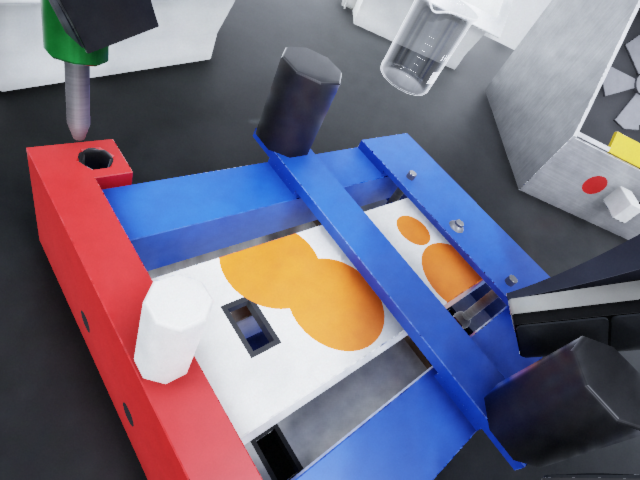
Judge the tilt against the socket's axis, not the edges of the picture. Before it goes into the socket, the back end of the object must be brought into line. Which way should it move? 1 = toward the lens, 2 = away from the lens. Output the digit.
1
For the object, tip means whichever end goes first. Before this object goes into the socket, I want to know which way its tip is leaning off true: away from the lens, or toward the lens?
Toward the lens
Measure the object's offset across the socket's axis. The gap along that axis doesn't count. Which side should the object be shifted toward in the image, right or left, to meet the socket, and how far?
Right, 4.5 mm
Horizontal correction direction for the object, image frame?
right
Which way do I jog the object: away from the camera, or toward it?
toward
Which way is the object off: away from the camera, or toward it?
away
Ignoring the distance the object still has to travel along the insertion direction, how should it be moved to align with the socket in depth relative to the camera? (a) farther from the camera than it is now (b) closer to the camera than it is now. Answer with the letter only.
b
